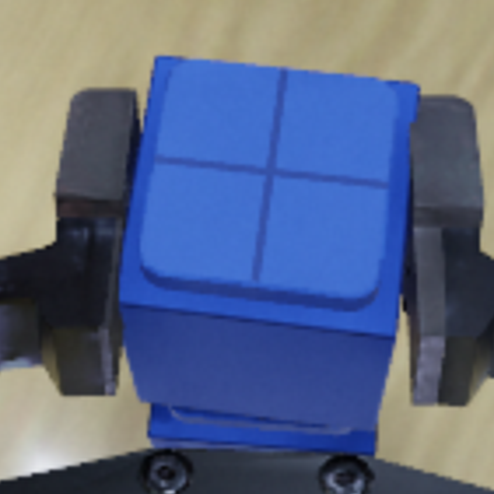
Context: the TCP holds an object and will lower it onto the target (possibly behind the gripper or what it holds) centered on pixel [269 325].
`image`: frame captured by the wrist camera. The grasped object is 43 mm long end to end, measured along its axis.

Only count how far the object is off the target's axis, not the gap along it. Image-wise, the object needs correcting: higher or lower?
Lower
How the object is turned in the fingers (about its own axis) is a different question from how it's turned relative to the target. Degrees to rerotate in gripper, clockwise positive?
-5.9°
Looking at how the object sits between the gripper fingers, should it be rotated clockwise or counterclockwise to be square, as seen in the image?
Counterclockwise
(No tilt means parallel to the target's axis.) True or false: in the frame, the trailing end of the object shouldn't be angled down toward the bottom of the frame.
False
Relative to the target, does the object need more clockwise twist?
No.
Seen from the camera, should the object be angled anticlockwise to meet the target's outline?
Yes
